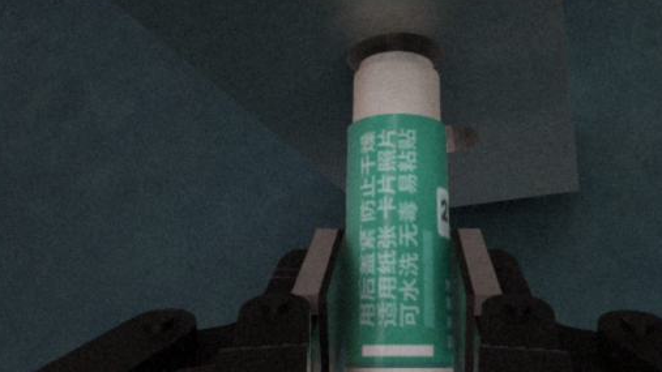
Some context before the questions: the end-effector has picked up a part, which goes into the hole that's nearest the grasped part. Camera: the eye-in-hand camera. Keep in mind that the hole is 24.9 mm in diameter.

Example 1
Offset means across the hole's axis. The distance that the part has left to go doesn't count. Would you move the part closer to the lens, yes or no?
No
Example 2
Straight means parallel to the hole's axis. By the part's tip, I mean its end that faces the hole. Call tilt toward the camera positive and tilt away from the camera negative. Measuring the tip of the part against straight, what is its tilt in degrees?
+4°
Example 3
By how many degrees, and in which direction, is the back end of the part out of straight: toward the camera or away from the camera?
4°, away from the camera
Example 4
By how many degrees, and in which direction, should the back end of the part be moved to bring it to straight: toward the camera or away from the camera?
4°, toward the camera
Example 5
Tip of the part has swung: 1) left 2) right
2
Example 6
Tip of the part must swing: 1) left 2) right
1
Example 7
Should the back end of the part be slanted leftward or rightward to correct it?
It should be slanted rightward.
